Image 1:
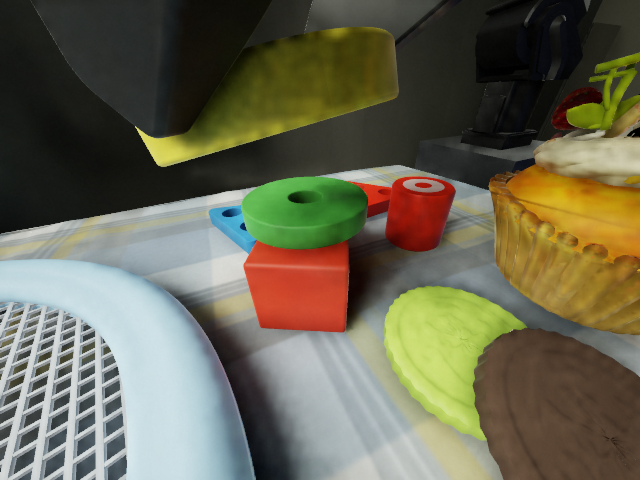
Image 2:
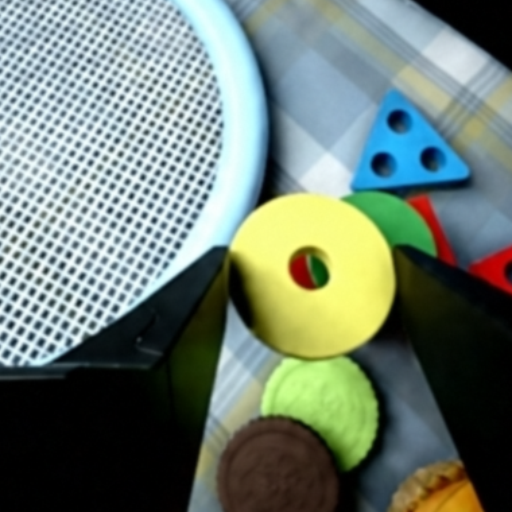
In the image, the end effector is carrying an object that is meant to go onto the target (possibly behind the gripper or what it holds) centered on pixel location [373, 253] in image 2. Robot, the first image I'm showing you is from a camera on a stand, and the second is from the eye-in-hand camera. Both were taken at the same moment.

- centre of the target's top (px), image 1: [305, 195]
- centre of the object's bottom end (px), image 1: [280, 132]
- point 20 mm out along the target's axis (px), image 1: [300, 133]
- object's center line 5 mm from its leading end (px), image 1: [271, 103]
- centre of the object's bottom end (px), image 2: [308, 276]
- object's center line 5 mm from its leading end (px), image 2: [310, 270]
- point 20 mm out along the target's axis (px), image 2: [391, 246]
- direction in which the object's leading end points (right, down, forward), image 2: [-0.02, 0.48, 0.88]
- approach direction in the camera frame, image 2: [-0.02, 0.25, 0.97]
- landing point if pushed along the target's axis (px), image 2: [299, 279]
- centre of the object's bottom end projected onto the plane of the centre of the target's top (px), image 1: [292, 236]
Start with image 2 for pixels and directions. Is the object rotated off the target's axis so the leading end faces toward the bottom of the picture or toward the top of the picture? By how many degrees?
14.1° down
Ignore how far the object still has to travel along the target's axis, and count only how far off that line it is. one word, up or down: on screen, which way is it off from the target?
down
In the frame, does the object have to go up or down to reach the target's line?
It has to go up in the frame.
